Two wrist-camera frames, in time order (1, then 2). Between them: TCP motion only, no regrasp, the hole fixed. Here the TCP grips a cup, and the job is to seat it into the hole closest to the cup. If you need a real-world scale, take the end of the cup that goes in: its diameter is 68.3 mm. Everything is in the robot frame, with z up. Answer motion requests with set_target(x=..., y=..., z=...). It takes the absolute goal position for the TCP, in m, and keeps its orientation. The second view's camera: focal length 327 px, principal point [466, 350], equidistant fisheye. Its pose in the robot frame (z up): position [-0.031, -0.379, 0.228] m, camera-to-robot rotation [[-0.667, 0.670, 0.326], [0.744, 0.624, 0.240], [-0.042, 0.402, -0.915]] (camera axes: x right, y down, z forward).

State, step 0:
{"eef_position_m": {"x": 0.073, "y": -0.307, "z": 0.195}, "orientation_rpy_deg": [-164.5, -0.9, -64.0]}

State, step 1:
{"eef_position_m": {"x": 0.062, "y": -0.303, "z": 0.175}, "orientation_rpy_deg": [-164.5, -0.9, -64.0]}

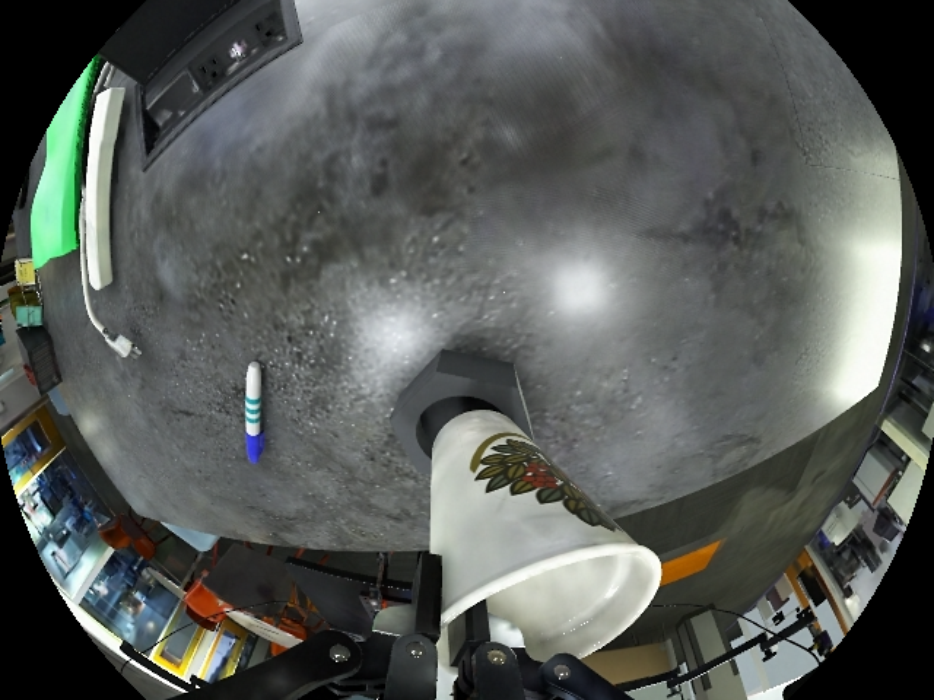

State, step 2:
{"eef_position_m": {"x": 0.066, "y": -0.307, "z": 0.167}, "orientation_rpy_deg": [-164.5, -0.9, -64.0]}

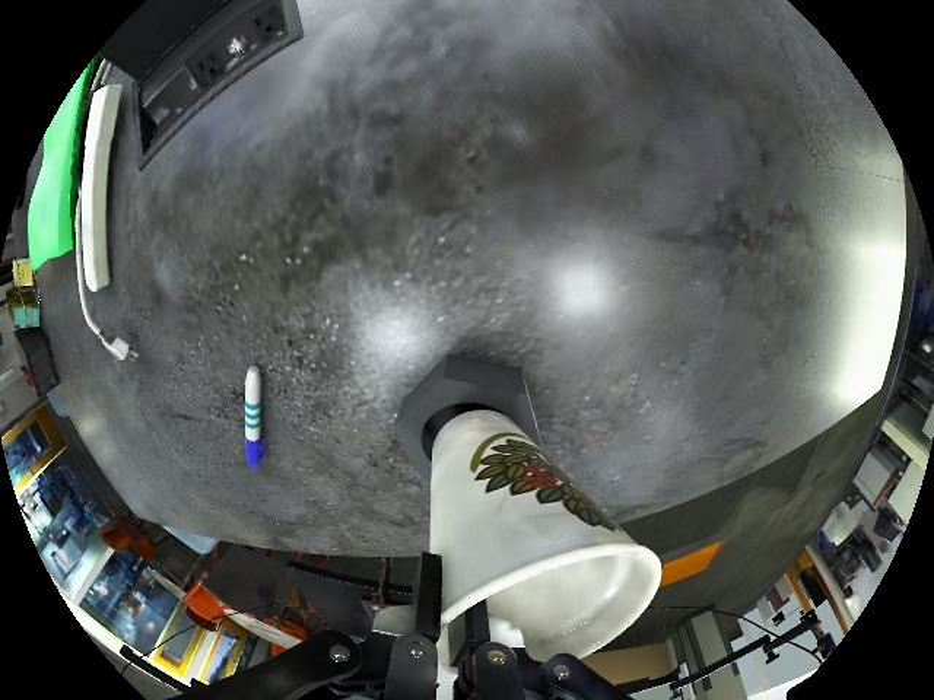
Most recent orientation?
[-164.5, -0.9, -64.0]
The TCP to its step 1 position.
set_target(x=0.062, y=-0.303, z=0.175)
